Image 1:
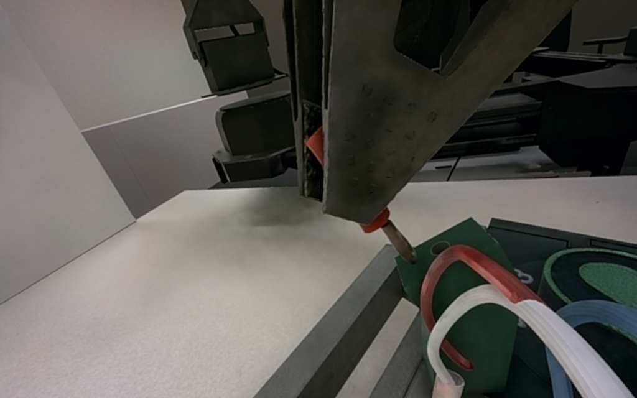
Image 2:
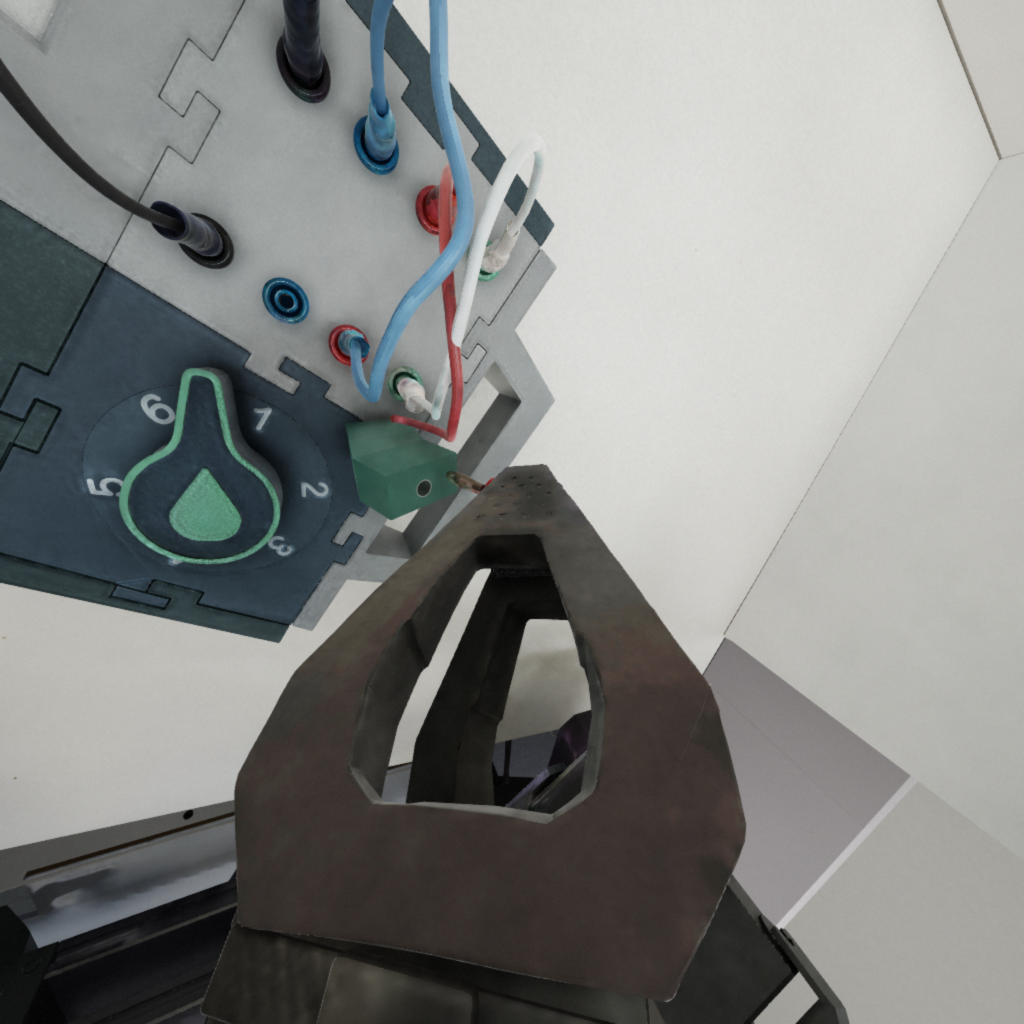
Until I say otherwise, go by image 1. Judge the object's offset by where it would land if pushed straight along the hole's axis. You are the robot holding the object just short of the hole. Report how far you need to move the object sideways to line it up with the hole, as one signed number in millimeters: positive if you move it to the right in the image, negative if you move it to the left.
+7.9 mm

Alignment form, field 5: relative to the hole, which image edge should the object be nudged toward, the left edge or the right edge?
Right edge

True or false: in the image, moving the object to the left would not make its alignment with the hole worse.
False

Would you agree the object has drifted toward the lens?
Yes

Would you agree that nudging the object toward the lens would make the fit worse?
Yes

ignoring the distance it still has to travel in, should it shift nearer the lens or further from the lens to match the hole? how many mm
further from the lens, 2.2 mm
